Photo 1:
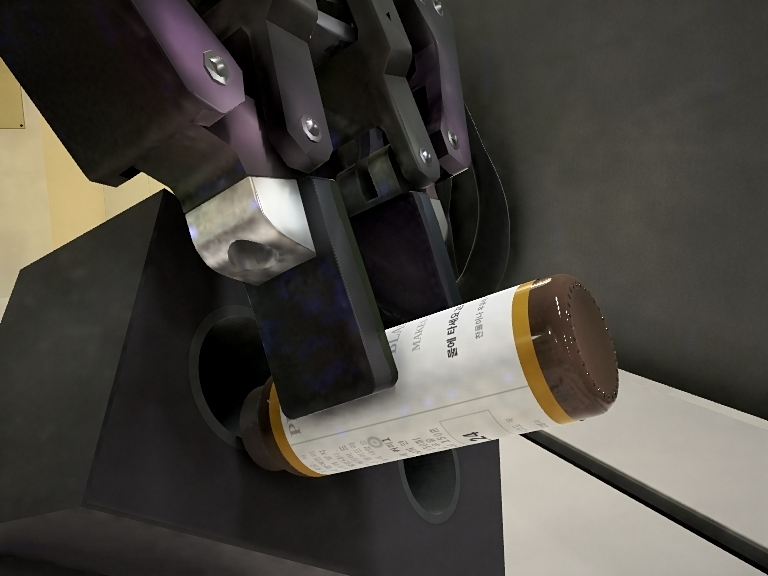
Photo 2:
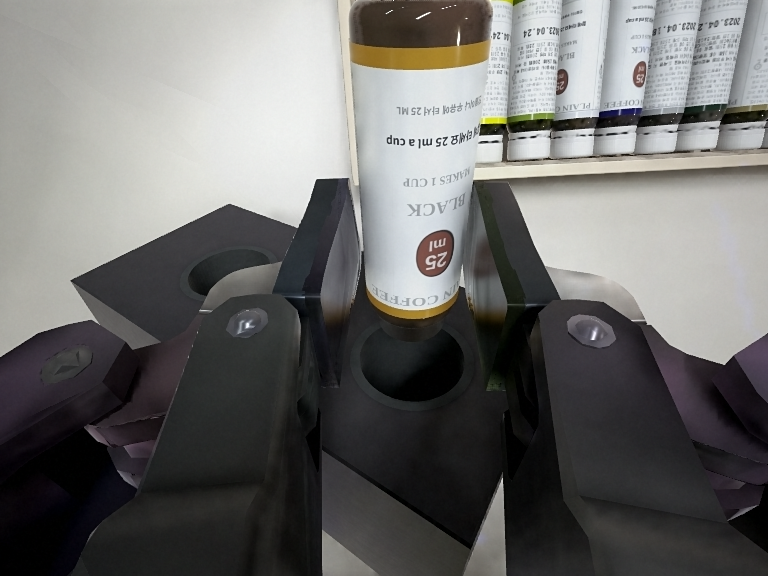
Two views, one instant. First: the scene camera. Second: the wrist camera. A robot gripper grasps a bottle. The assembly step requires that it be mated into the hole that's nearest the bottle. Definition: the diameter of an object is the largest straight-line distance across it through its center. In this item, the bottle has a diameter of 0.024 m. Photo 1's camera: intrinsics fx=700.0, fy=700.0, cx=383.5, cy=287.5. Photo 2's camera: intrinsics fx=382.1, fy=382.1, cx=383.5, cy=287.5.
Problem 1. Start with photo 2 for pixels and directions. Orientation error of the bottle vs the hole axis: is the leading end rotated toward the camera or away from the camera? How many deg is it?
away, 0.9°
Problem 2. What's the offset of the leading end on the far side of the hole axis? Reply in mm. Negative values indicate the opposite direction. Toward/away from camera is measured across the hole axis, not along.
12
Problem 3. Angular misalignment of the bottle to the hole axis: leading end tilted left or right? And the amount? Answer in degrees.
right, 0.5°
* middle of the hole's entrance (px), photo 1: [248, 376]
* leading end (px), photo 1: [271, 427]
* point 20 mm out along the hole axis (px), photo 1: [317, 354]
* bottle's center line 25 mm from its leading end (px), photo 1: [363, 402]
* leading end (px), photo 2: [411, 317]
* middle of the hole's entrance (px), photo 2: [411, 356]
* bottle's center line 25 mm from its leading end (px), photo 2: [413, 242]
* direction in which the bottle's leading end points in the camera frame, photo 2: [0.03, 0.77, 0.64]
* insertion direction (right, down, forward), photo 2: [0.01, 0.78, 0.63]
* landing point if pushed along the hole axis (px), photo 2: [410, 324]
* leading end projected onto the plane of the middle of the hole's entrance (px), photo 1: [262, 429]
